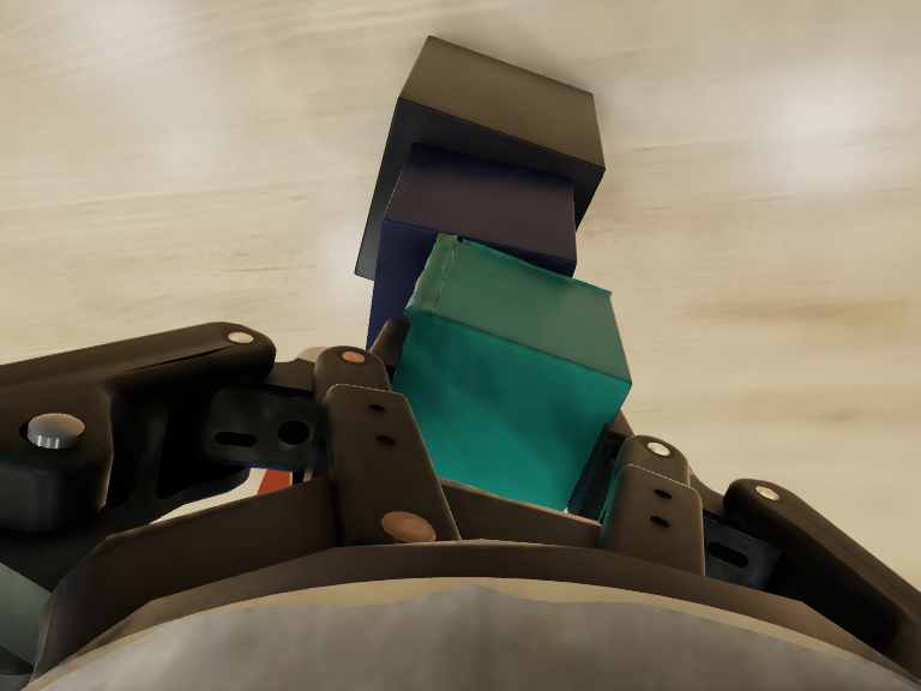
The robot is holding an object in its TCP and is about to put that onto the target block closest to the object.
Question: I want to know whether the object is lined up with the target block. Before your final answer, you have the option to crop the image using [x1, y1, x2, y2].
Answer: [280, 80, 720, 520]
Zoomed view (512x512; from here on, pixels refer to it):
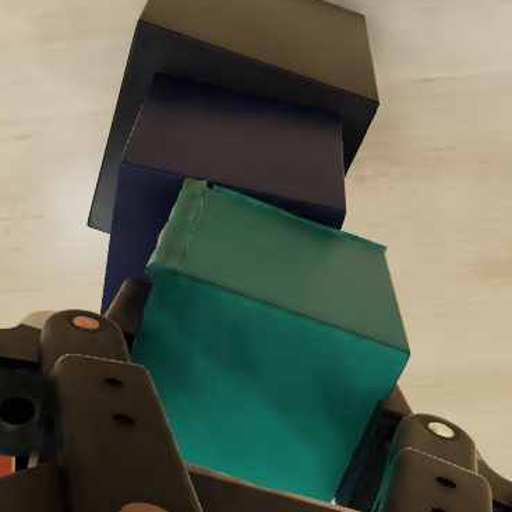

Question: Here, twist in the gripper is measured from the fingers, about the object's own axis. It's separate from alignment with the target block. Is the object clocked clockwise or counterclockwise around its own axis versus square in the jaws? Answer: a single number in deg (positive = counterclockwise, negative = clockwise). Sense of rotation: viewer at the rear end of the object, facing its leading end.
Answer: -2.8

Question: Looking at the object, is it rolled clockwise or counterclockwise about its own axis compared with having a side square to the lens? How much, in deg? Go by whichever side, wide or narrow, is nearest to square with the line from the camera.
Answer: clockwise, 14.4 degrees

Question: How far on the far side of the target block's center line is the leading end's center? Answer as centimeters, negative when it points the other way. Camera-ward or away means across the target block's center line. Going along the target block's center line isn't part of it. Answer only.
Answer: 0.02

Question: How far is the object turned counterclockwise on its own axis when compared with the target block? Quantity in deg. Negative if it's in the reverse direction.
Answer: -6.7

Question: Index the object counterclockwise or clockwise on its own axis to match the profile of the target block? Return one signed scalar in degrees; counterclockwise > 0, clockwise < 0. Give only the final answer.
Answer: 6.7

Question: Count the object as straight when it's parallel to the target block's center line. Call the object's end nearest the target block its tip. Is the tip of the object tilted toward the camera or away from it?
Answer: away

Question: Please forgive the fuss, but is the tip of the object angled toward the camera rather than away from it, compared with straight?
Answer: No
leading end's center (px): (252, 298)
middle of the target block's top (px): (212, 278)
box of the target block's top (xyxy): [95, 161, 349, 376]
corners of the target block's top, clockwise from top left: (118, 161), (349, 211), (290, 376), (95, 335)
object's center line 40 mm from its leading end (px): (241, 396)
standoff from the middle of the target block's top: 0.53 cm
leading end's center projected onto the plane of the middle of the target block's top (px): (253, 284)
